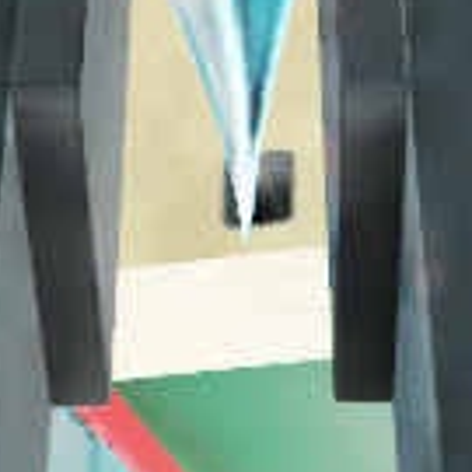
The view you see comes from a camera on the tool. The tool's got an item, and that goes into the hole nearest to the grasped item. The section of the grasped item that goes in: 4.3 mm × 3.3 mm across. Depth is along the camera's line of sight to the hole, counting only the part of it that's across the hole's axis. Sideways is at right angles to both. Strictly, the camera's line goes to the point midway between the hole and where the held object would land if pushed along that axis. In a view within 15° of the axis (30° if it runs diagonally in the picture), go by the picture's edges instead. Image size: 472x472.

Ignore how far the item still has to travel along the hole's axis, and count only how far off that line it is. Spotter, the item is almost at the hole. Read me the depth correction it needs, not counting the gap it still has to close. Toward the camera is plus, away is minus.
-7.9 mm
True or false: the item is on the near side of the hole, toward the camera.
True
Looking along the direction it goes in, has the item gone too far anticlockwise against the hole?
Yes
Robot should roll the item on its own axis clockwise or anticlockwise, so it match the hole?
clockwise
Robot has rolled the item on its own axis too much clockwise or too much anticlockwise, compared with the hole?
anticlockwise
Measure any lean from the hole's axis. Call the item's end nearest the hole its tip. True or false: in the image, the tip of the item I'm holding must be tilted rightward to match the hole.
True
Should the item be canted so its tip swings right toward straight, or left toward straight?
Right
